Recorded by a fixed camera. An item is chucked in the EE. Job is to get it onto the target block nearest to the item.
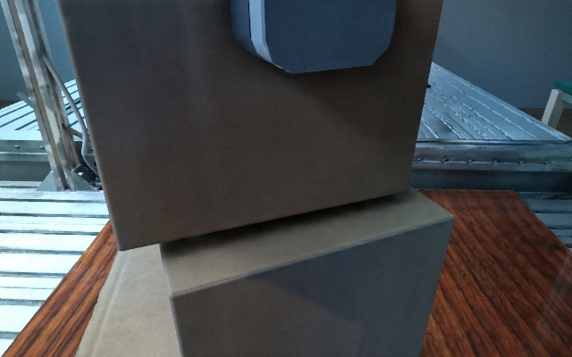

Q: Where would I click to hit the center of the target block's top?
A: [277, 181]
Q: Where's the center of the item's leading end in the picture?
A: [242, 159]
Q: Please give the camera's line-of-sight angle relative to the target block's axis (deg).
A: 62°
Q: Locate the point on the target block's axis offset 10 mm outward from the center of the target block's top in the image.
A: [276, 144]
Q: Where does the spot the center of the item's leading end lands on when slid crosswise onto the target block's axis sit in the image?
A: [276, 169]
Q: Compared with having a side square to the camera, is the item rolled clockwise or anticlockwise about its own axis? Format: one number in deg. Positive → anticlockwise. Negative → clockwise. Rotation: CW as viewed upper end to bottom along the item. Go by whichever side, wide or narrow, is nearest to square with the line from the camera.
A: 15
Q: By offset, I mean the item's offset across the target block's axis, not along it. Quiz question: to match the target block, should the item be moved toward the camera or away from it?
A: Toward it
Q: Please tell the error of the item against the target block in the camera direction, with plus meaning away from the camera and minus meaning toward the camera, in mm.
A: +6.6 mm
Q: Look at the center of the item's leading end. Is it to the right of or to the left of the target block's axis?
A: left
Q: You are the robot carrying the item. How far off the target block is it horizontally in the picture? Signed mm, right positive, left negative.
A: -8.8 mm
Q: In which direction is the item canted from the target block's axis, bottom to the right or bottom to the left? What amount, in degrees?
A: left, 1°
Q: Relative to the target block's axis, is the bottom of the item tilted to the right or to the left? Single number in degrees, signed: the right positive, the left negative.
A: -1
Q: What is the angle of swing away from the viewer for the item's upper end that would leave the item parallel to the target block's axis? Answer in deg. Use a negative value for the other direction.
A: 0
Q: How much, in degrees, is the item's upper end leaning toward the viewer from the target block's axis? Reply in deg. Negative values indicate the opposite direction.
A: 0
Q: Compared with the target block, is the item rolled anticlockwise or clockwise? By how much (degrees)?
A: clockwise, 1°
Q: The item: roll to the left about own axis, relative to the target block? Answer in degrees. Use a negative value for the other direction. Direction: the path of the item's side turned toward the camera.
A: 1
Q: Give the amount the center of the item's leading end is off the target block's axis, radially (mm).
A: 11.0 mm
